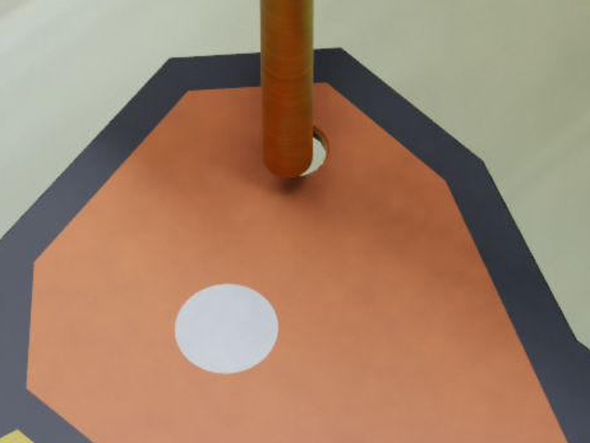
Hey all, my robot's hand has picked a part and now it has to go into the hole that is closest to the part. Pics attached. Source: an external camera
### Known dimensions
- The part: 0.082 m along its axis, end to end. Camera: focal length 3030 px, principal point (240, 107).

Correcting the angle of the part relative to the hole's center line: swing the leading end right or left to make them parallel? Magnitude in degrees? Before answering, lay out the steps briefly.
Leading end at (287, 162)
30 mm back along its center line: (286, 47)
If it were straight, that would be at (282, 52)
The difference has a component of 4.2 px right
At about 6.63 px/mm, that's 4.2 / 6.63 = 0.6 mm
Its rear end leans asin(0.6 / 30) = 1° that way, so its leading end points left
=> Right, 1°

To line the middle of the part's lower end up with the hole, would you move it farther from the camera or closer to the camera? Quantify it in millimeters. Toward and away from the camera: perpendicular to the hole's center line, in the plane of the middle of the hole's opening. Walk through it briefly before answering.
Leading end at (287, 162), hole at (296, 149)
Gap along the axis ≈ 3.7 mm
Pushed straight in, it lands at (288, 175)
Its miss has a component of 25.7 px closer to the camera
Scale that way ≈ 5.18 px/mm
Offset = 25.7 / 5.18 = 5.0 mm
=> Farther, 5.0 mm

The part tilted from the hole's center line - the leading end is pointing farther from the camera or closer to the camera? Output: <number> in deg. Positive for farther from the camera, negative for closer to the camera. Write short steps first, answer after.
Leading end at (287, 162)
30 mm back along its center line: (286, 47)
If it were straight, that would be at (282, 52)
The difference has a component of 4.4 px farther from the camera
At about 5.37 px/mm, that's 4.4 / 5.37 = 0.8 mm
Its rear end leans asin(0.8 / 30) = 2° that way, so its leading end points closer to the camera
=> -2
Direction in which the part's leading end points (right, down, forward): [0.02, 0.59, 0.80]
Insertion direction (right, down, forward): [0.04, 0.57, 0.82]
